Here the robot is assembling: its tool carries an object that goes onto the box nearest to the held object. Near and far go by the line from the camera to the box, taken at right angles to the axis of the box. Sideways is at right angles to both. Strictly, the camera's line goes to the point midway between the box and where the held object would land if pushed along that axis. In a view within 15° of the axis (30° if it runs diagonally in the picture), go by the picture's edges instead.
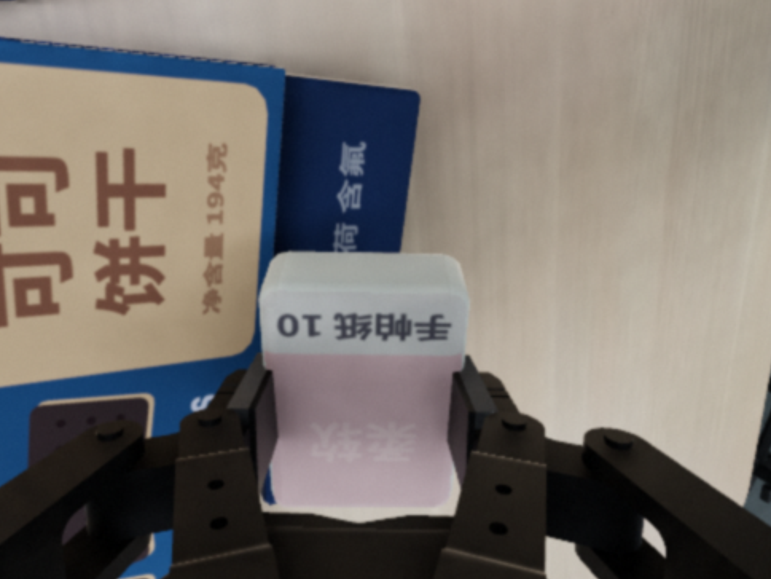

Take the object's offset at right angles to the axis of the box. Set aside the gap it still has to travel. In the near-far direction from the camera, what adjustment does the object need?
Move it farther from the camera.
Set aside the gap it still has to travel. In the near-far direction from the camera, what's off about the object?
It's too near the camera.
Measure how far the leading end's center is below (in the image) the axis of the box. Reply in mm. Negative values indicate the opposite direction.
7.8
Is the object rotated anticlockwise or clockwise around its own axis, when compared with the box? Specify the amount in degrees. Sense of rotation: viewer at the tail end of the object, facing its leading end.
anticlockwise, 5 degrees
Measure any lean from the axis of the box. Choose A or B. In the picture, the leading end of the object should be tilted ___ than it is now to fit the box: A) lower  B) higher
A
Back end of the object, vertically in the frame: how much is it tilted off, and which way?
25°, down
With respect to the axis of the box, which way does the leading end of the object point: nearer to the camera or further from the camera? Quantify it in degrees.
further, 13 degrees
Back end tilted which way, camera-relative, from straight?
Toward the camera.
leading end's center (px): (364, 360)
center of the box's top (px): (340, 307)
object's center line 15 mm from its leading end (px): (364, 393)
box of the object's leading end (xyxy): [273, 248, 460, 453]
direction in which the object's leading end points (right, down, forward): [0.02, -0.42, 0.91]
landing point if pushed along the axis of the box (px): (314, 312)
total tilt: 28 degrees
